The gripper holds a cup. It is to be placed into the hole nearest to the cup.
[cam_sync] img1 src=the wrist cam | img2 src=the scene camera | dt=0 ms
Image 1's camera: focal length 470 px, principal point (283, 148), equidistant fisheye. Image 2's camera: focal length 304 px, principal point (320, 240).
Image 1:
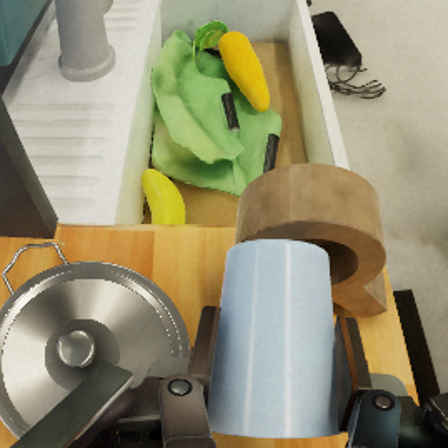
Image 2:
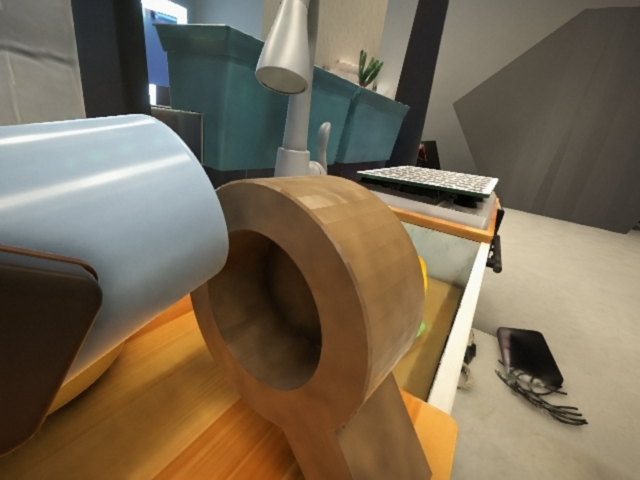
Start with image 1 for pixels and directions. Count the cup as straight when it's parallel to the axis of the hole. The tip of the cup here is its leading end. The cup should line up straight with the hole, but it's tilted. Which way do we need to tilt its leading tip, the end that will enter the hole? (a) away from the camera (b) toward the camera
a
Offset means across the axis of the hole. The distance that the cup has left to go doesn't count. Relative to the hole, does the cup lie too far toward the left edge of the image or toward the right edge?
It lies too far toward the left edge.
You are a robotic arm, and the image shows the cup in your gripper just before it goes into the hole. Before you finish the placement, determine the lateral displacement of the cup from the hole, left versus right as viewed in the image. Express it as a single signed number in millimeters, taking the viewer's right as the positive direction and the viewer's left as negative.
-13.0 mm
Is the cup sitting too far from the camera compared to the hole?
No
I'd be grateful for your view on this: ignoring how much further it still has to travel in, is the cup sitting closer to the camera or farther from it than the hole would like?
closer
